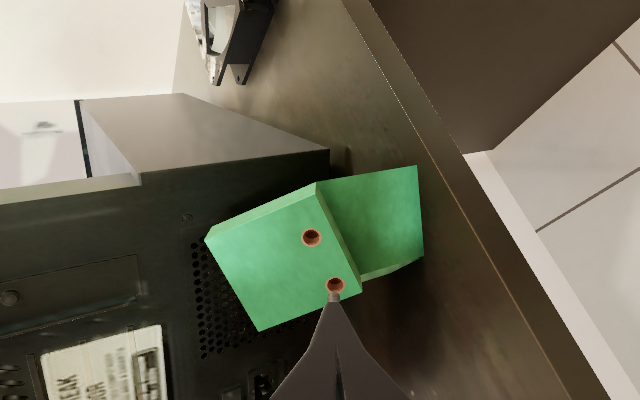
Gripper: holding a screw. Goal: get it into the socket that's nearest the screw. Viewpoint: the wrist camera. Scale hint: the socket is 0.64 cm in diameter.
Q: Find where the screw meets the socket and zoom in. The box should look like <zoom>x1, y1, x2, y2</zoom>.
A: <zoom>280, 230, 380, 330</zoom>
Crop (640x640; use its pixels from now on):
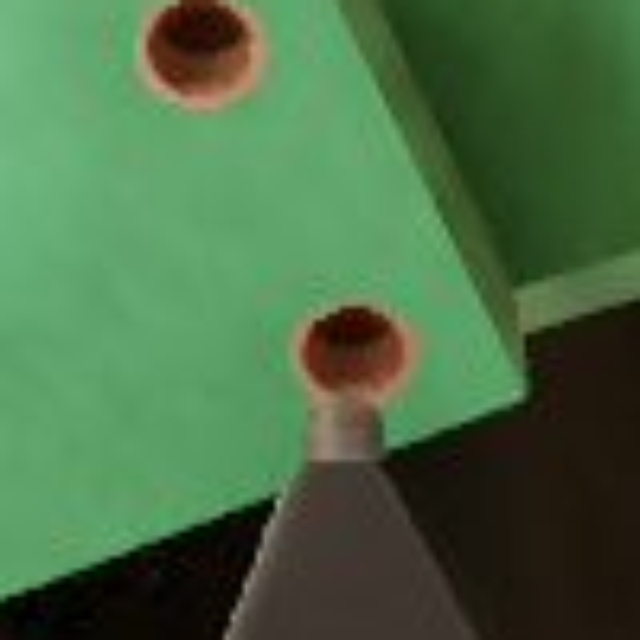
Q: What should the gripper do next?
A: Swing the screw's tail end 9 degrees to the near side, pivoting on its leading end. Move the screw 0.8 mm right and 5.8 mm to the far side. Then guide it straight in.
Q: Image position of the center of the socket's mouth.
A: x=353, y=353
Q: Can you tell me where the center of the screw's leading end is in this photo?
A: x=342, y=421
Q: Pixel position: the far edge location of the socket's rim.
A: x=355, y=398
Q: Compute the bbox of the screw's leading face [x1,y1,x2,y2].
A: [301, 389, 384, 453]
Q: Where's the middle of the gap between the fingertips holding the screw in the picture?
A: x=334, y=548
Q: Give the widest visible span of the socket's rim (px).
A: 103
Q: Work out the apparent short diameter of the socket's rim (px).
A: 88
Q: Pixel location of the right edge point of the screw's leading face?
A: x=384, y=420
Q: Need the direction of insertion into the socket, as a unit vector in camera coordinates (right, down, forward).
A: [0.01, -0.34, 0.94]
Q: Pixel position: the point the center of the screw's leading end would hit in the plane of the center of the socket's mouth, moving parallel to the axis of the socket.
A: x=337, y=271
